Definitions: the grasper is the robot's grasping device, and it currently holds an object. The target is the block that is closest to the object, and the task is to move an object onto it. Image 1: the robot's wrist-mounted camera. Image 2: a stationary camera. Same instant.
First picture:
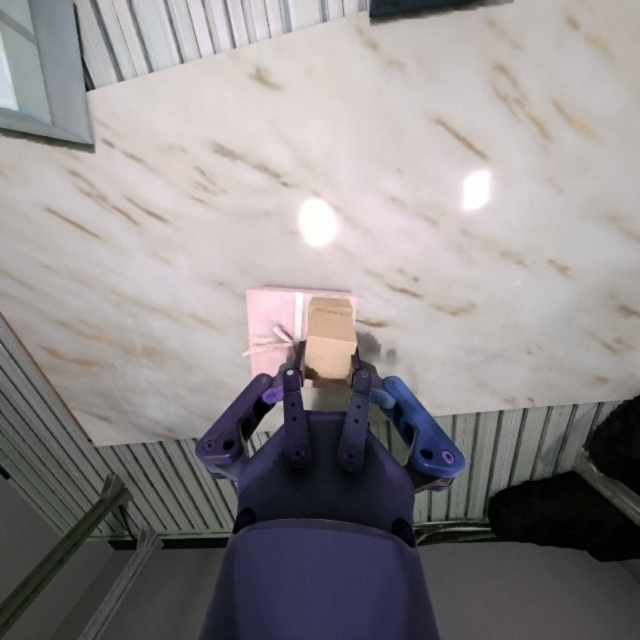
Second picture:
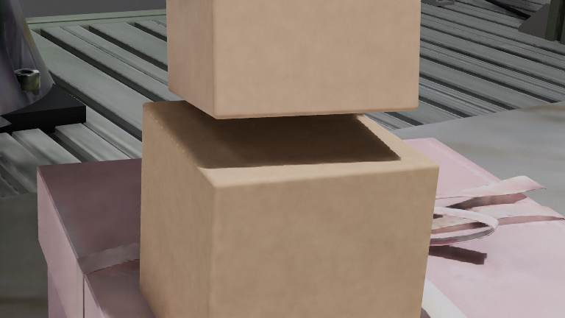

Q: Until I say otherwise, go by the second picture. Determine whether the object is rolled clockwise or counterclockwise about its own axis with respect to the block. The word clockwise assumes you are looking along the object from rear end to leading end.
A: Clockwise
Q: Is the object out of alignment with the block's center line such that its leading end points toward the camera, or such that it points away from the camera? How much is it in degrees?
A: 9° toward
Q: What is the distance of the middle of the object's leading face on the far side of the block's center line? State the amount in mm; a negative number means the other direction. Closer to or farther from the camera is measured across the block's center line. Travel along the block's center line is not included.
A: 1
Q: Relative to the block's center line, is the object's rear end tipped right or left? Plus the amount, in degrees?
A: 4° left
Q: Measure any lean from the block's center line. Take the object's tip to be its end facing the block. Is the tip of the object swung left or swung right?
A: It's swung right.
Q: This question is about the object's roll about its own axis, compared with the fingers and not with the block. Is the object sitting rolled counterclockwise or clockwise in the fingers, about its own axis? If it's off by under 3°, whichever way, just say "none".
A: Clockwise
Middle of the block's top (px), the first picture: (328, 329)
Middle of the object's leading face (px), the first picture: (328, 332)
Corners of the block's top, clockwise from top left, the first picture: (308, 305), (353, 308), (348, 352), (306, 349)
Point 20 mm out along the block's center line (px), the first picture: (328, 336)
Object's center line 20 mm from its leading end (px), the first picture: (328, 343)
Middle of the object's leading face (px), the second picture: (283, 100)
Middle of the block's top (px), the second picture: (282, 130)
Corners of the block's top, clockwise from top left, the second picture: (140, 100), (332, 91), (443, 164), (213, 184)
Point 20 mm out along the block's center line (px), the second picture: (288, 39)
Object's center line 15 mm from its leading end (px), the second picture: (283, 30)
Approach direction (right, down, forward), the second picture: [-0.07, 0.94, 0.34]
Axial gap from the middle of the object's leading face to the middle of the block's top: 7 mm
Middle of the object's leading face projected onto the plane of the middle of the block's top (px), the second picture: (281, 129)
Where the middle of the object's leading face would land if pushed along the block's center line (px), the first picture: (328, 330)
